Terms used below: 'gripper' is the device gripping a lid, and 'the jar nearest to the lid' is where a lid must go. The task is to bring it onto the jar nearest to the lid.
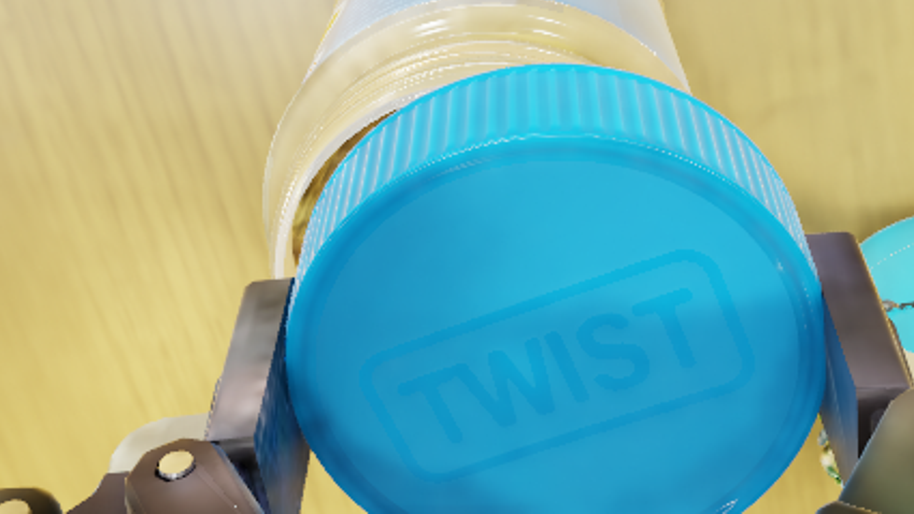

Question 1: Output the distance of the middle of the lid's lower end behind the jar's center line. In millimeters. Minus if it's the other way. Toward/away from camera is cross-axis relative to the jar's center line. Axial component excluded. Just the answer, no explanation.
-0.8
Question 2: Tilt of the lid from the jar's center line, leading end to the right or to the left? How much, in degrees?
0°
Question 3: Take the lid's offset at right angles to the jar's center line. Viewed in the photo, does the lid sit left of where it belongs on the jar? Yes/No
No
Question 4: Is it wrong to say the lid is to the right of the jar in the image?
No
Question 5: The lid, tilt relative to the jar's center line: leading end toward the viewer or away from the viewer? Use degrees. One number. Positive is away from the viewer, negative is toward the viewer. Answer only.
-5
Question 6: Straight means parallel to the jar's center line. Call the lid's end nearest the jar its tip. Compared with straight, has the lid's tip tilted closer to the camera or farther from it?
Closer to the camera.
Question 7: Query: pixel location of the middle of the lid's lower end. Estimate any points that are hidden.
[550, 294]
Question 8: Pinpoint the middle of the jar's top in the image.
[490, 286]
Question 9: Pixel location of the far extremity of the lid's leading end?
[549, 487]
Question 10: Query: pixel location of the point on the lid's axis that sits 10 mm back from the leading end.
[553, 335]
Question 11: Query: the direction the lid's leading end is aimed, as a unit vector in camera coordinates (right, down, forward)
[0.03, -0.50, 0.87]
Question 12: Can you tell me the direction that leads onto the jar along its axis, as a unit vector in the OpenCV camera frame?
[0.04, -0.42, 0.91]
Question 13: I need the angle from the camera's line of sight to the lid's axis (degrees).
34°
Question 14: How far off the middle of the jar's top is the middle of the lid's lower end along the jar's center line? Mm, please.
4.1 mm
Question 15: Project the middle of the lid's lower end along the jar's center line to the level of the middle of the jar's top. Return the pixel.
[550, 281]
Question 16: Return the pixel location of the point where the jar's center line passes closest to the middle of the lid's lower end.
[489, 299]
